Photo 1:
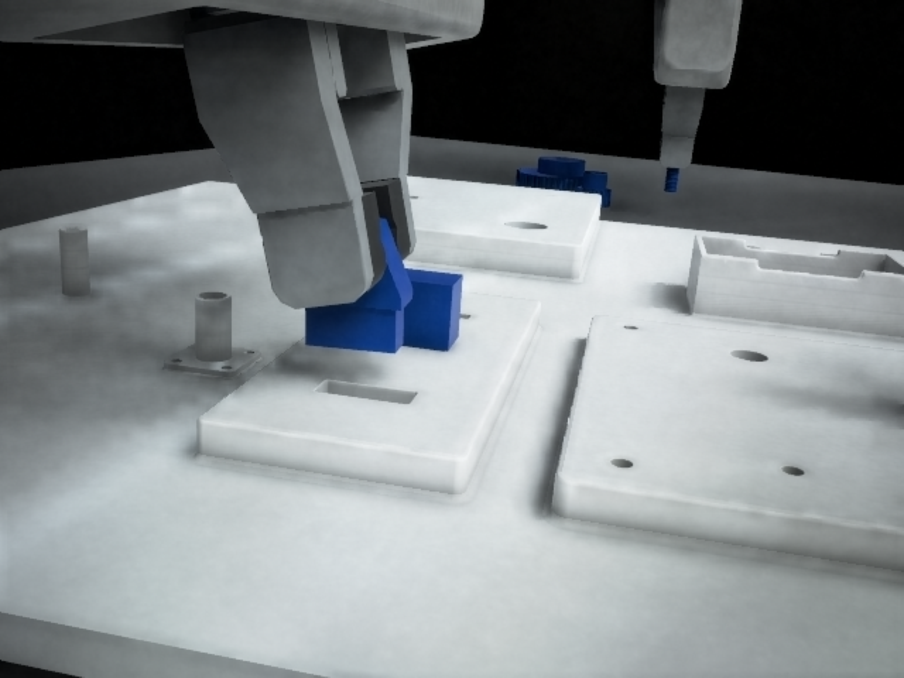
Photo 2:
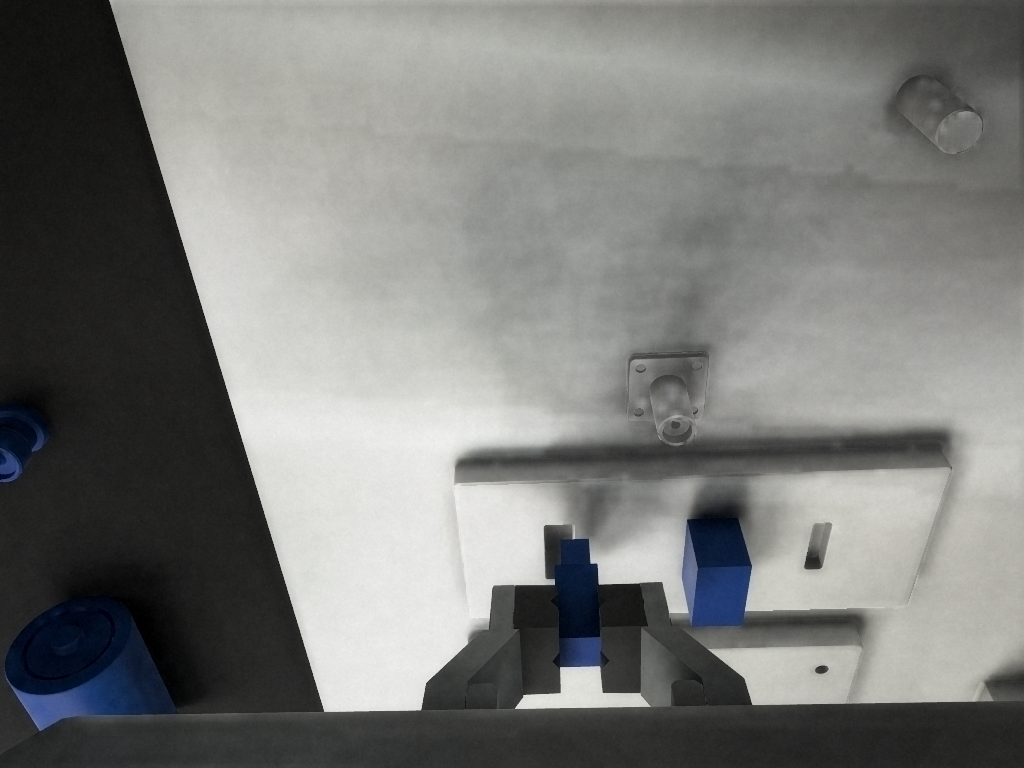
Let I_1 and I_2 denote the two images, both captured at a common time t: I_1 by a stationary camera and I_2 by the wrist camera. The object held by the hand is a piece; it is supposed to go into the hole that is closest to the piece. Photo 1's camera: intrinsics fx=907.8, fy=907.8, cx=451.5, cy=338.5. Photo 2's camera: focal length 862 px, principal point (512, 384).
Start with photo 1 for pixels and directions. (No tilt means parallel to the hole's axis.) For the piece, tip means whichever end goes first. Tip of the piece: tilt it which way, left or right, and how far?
2° to the left

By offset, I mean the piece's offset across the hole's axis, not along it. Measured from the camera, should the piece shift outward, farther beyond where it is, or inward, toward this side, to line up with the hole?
Inward

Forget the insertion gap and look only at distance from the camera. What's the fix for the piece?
Move it toward the camera.

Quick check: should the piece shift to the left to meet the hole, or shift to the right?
It should shift to the right.

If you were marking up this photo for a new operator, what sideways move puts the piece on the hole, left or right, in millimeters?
Right, 2.7 mm
